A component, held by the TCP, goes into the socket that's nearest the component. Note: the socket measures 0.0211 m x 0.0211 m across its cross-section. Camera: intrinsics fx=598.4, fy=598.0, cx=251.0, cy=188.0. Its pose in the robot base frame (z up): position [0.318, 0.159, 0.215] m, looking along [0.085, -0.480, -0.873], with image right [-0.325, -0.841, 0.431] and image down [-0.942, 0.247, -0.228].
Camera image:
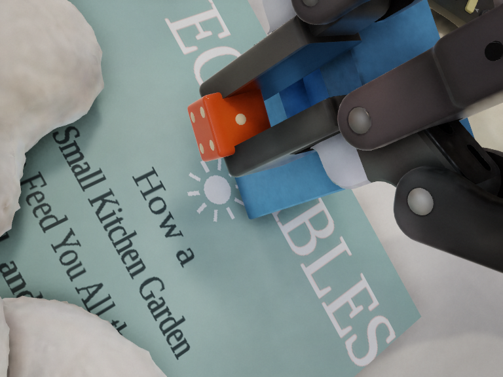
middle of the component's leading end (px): [257, 116]
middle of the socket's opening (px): [305, 104]
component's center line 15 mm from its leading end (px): [203, 130]
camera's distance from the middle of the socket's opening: 16.3 cm
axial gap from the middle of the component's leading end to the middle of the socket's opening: 15.7 mm
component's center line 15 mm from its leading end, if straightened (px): [205, 128]
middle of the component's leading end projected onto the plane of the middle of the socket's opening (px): [306, 105]
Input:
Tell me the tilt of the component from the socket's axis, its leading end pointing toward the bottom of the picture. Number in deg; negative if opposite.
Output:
-2
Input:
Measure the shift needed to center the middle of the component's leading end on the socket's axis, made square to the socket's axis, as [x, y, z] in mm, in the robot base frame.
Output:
[0.4, 0.0, 0.1]
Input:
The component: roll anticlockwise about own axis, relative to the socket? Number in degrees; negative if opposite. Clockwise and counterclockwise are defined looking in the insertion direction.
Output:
-7
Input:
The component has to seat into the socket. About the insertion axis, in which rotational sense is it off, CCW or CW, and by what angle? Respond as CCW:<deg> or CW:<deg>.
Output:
CW:7
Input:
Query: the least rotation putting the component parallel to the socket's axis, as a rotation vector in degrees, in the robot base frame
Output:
[7, 0, 0]
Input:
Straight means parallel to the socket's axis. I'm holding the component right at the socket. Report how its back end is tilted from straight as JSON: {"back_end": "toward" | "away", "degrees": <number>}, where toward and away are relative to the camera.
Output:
{"back_end": "away", "degrees": 7}
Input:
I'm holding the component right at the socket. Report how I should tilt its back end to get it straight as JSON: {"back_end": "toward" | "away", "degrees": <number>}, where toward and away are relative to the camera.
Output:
{"back_end": "toward", "degrees": 7}
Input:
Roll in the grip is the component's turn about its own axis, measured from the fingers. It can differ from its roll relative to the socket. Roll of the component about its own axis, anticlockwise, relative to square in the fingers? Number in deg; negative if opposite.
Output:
-9
